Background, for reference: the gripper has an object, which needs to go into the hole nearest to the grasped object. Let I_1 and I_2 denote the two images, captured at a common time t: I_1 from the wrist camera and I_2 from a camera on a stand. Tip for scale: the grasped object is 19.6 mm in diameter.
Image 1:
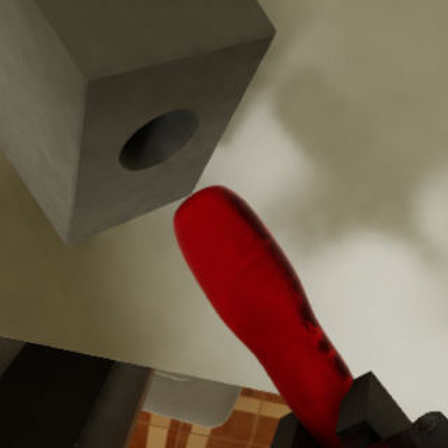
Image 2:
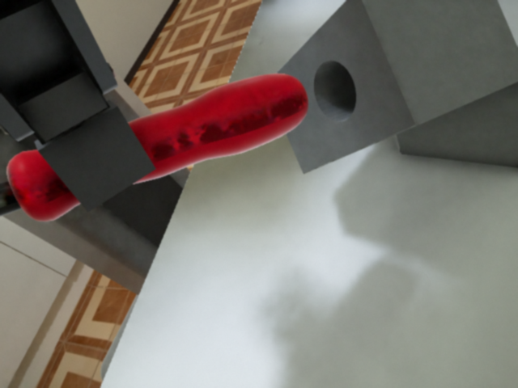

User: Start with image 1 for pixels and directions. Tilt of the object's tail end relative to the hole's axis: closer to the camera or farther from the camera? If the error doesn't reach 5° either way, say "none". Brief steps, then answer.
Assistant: If it were straight, the object would be seen about 73° from end-on
It's seen about 74° from end-on
Its tail end leans 74 - 73 = 1° farther from the camera, so its leading end points closer to the camera
Final answer: none

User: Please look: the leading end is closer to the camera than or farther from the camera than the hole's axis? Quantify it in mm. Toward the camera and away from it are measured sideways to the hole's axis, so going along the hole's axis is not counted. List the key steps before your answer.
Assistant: Image 1: leading end at (194,196), hole at (160,141)
Image 2: leading end at (299,96), hole at (333,92)
Let g be the gap along the axis, d the offset away from image 1's camera, and s the offset to the right in image 1
s ≈ -0.3 mm
In image 1 it looks 12.8 mm out along the axis: 0.91 g + 0.4 d = 12.8
In image 2 it looks -2.0 mm across the axis (down is positive): 0.67 d + 0.74 s = -2.0
Solving: g = 15.2 mm, d = -2.7 mm
Final answer: Closer, 2.7 mm
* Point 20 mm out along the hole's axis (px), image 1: (209,217)
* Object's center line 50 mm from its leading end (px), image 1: (319,388)
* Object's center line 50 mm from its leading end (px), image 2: (146,149)
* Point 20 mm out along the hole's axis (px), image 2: (285,108)
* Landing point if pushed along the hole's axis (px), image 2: (335,84)
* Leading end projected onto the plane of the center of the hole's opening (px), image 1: (155,137)

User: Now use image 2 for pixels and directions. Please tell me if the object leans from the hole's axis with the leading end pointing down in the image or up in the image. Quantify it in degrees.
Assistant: Up, 1°

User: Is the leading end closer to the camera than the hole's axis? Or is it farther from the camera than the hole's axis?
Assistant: Closer

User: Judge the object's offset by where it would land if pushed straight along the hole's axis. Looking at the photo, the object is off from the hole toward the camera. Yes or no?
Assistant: Yes
